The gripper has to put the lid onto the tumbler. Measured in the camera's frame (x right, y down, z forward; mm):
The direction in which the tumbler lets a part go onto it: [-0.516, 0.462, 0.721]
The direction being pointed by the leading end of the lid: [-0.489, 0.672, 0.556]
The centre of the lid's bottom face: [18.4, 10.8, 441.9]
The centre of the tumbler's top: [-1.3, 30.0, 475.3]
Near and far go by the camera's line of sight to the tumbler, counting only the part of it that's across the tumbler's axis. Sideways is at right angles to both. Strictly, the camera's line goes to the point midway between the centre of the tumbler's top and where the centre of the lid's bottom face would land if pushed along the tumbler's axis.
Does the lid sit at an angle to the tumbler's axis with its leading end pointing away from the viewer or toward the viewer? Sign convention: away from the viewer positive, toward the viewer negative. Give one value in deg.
-11

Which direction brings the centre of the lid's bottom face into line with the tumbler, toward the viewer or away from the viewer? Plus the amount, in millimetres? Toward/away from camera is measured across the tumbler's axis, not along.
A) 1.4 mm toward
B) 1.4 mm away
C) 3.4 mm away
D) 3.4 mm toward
C

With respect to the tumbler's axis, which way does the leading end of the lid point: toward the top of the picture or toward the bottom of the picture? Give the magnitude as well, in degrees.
11° down
